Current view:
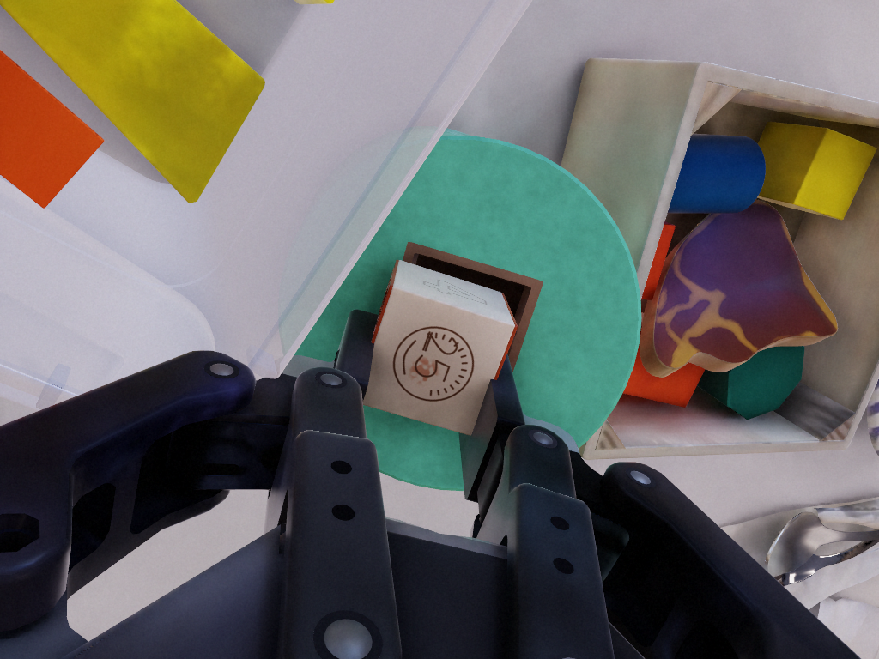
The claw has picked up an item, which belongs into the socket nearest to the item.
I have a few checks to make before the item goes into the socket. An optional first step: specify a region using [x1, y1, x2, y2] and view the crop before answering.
[170, 130, 530, 490]
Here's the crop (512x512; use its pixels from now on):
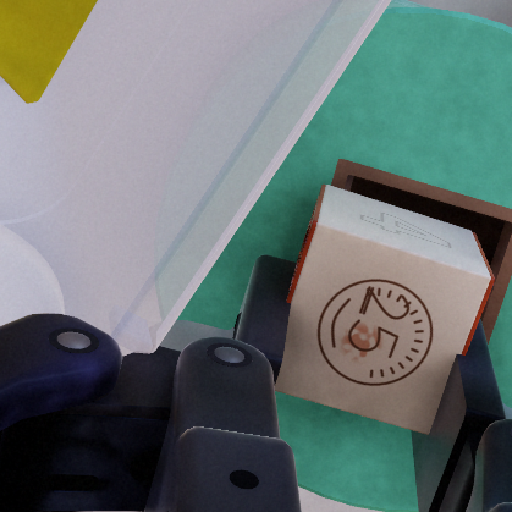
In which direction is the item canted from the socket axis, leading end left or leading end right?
Left
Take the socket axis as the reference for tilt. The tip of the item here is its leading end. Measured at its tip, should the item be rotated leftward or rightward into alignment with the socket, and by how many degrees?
Rightward, 6°
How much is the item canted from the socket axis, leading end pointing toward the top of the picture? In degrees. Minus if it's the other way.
5
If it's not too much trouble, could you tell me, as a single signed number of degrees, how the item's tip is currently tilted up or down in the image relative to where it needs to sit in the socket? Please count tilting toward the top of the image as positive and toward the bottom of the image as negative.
+5°
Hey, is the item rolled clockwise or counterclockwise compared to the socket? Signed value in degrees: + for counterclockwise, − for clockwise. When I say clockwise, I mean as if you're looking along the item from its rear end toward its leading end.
-3
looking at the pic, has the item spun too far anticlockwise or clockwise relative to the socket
clockwise
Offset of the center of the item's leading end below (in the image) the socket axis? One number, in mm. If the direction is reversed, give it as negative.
0
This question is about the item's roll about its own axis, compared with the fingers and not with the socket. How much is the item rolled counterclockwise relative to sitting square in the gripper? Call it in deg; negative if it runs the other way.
-1
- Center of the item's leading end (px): [374, 277]
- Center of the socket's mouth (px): [407, 276]
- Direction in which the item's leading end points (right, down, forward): [-0.03, -0.30, 0.95]
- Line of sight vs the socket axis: 13°
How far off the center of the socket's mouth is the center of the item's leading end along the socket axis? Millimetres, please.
Unclear when looking along the axis: roughly 0 to 16 mm. A look from the side would help.
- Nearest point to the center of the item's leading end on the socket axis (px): [406, 279]
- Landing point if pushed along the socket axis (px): [375, 275]
